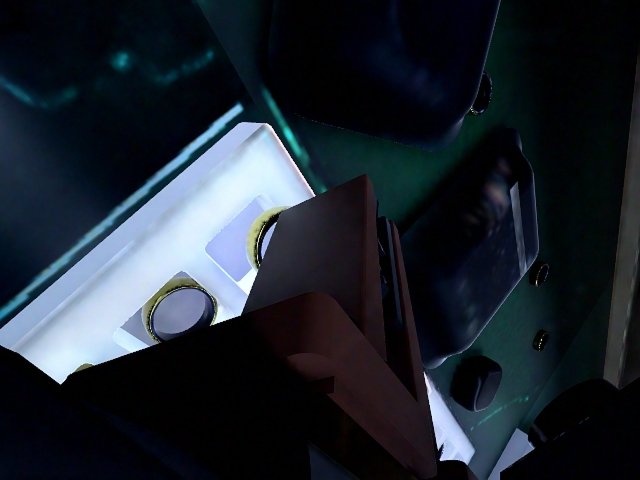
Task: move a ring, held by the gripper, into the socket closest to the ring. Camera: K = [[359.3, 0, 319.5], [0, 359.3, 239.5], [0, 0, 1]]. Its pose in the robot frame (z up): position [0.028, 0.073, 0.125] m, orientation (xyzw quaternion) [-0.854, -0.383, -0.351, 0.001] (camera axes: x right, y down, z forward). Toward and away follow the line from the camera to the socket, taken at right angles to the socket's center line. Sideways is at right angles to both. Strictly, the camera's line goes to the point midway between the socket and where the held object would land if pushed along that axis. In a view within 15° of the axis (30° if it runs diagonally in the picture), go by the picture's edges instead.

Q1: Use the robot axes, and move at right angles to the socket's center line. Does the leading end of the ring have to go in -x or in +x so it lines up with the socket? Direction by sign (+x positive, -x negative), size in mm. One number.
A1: 4.8

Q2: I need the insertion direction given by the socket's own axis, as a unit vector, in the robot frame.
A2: [0.00, 0.00, -1.00]

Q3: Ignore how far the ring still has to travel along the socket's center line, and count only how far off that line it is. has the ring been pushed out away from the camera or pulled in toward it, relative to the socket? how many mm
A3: pulled in toward the camera, 3.5 mm

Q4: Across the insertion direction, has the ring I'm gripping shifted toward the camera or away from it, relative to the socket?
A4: It has shifted toward the camera.

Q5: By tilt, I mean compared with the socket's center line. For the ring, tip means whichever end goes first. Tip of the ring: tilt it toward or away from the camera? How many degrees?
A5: Toward, 5°

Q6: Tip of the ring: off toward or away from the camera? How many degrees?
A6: Away, 5°

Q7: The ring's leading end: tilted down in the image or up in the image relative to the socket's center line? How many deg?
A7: 0°

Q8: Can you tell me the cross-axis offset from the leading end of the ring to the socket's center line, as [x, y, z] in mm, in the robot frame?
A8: [4.8, -3.6, 0.0]

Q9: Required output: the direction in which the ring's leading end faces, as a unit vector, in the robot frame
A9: [0.08, 0.02, -1.00]

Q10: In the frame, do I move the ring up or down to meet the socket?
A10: down

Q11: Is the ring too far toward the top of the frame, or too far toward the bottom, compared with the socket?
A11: Too far toward the top

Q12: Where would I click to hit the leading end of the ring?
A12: [280, 242]

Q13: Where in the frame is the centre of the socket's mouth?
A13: [257, 246]

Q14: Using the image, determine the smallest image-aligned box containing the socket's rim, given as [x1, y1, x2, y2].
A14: [202, 190, 302, 297]

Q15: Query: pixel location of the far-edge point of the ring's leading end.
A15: [307, 258]

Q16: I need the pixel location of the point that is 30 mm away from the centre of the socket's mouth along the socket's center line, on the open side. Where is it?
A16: [307, 276]

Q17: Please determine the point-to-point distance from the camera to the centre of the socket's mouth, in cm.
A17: 12.6 cm

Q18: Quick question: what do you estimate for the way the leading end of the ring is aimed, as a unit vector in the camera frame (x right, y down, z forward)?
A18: [-0.55, -0.23, 0.81]

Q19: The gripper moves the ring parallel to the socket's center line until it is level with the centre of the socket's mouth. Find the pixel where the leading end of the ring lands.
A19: [256, 229]
